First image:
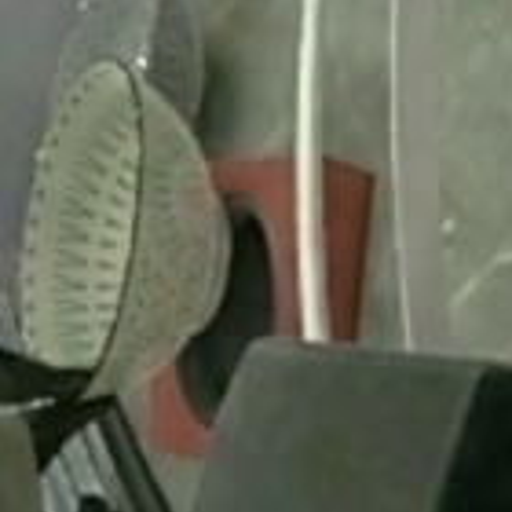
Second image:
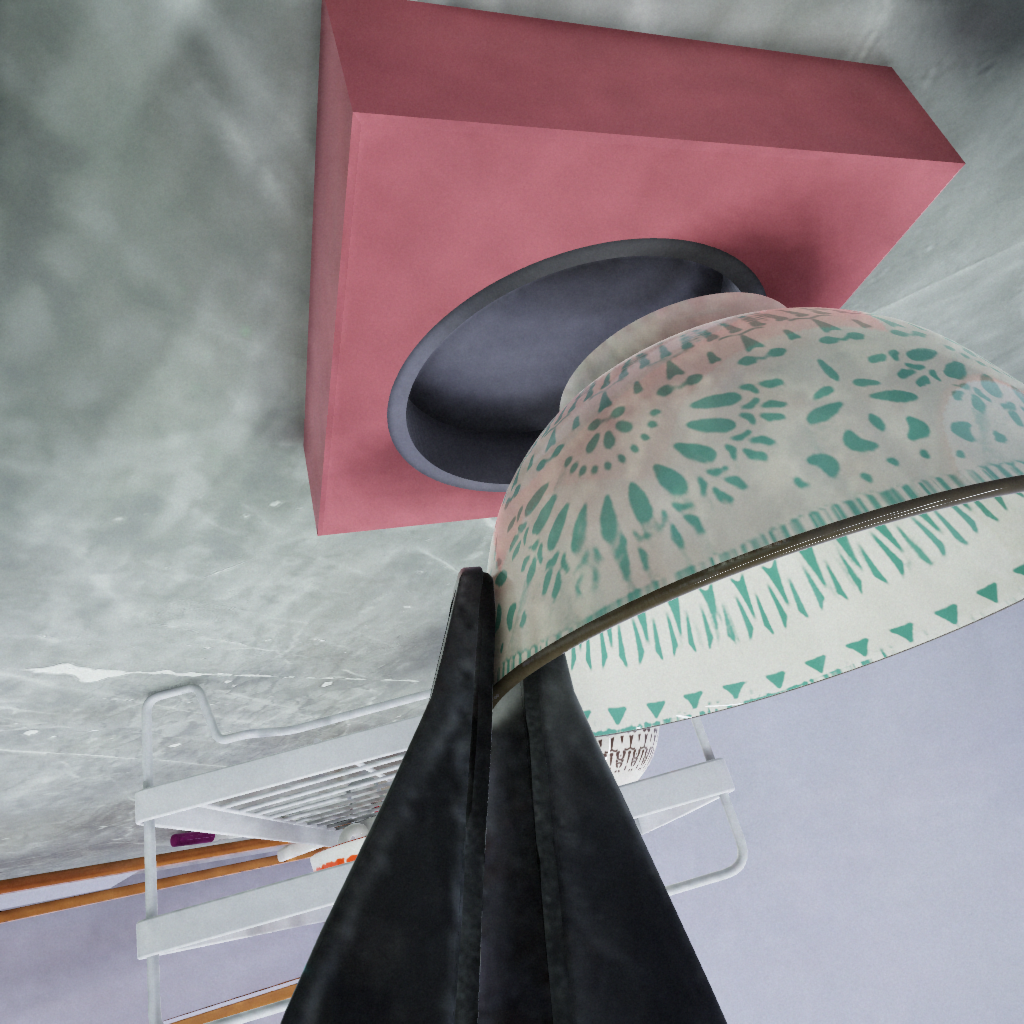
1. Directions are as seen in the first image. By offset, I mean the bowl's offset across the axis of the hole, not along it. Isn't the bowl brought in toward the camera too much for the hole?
No
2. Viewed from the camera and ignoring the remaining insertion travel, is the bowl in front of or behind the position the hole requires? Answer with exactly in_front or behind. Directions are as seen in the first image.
behind
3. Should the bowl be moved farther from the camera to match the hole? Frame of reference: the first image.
No
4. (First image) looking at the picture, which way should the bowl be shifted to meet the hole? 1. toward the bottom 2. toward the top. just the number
1
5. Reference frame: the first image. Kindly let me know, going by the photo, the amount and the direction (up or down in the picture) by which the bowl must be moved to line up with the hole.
Down, 15.3 mm
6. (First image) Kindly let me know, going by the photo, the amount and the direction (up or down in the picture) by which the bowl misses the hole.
Up, 15.3 mm
